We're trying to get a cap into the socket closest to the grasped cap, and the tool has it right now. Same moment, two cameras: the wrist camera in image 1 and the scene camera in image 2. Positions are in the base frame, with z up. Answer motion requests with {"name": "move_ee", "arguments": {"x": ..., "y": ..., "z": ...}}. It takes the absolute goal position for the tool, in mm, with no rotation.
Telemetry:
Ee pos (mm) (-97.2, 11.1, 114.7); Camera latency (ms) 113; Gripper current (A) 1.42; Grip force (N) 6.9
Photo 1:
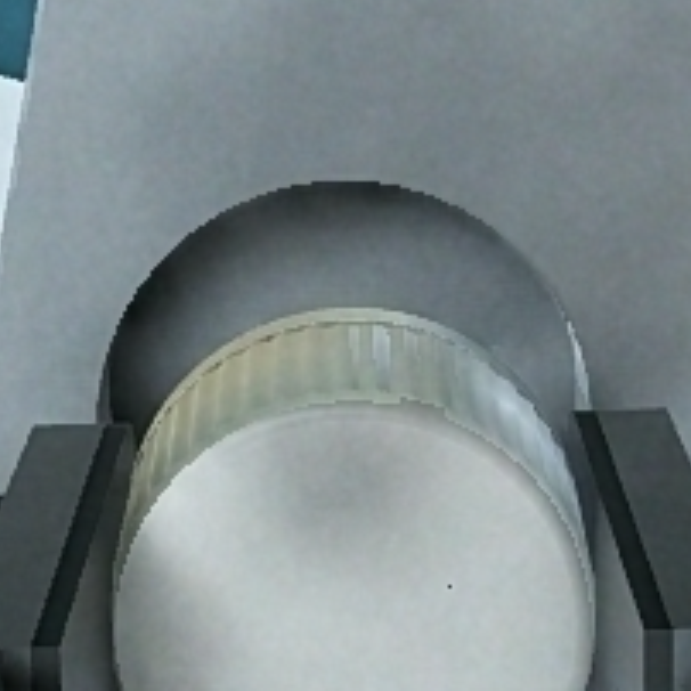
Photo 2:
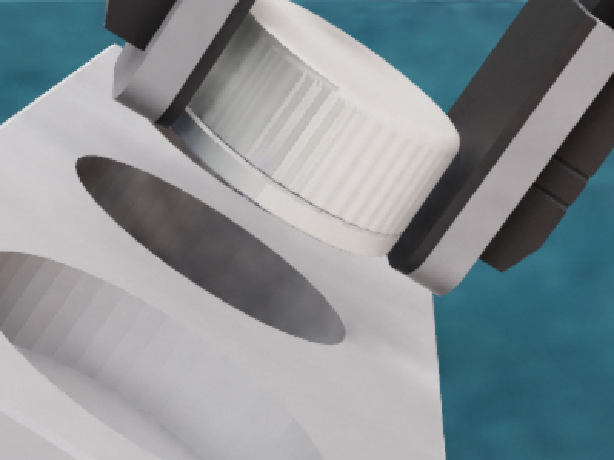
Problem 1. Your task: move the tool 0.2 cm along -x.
{"name": "move_ee", "arguments": {"x": -99.2, "y": 11.1, "z": 114.7}}
